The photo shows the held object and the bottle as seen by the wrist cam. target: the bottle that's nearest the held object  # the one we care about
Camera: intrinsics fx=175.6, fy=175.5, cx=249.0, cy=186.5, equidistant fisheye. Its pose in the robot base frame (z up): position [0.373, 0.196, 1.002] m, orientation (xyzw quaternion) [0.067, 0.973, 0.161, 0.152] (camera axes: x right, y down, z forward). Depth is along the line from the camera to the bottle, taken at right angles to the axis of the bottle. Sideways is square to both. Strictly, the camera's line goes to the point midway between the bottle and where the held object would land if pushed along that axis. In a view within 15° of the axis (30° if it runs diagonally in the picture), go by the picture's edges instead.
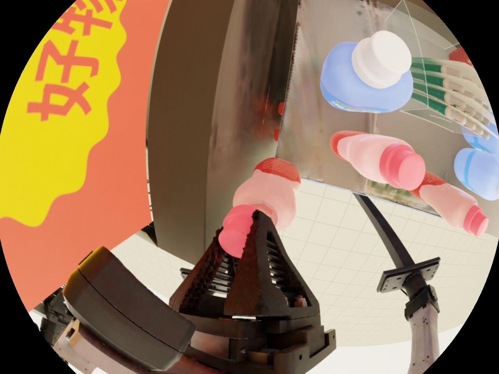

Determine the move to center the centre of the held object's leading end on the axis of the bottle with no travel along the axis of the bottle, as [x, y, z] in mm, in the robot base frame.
[-3.2, 6.5, 0.0]

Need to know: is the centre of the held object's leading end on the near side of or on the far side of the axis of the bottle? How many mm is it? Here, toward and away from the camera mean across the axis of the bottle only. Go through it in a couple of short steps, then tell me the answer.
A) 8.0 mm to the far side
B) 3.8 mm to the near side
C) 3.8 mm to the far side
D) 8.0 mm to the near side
Leading end at [248, 223], bottle at [257, 221]
Gap along the axis ≈ 14.5 mm
Pushed straight on, it lands at [252, 215]
Its miss has a component of 3.5 px to the near side
Scale that way ≈ 0.93 px/mm
Offset = 3.5 / 0.93 = 3.8 mm
Answer: B

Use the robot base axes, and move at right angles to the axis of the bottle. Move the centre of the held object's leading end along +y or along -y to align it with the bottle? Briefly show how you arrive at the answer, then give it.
Move right ≈ 6.2 mm, along [-0.84, 0.54, 0.00]
Move to the far side ≈ 3.7 mm, along [0.54, 0.84, 0.00]
y: 6.2 × 0.54 + 3.7 × 0.84 = 6.5 mm
Answer: +y

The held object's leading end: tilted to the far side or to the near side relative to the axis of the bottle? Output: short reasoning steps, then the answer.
If it were straight, the held object would be seen about 36° from end-on
It's seen about 41° from end-on
Its rear end leans 41 - 36 = 5° to the far side, so its leading end points to the near side
Answer: Near side

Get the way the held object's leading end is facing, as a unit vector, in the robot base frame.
[-0.06, -0.07, -1.00]

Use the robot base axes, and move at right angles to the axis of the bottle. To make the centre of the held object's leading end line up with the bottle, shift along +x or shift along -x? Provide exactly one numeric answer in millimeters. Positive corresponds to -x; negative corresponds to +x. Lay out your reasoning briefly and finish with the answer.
Move right ≈ 6.2 mm, along [-0.84, 0.54, 0.00]
Move to the far side ≈ 3.7 mm, along [0.54, 0.84, 0.00]
x: 6.2 × -0.84 + 3.7 × 0.54 = -3.2 mm
Answer: 3.2
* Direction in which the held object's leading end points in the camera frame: [0.32, -0.40, 0.86]
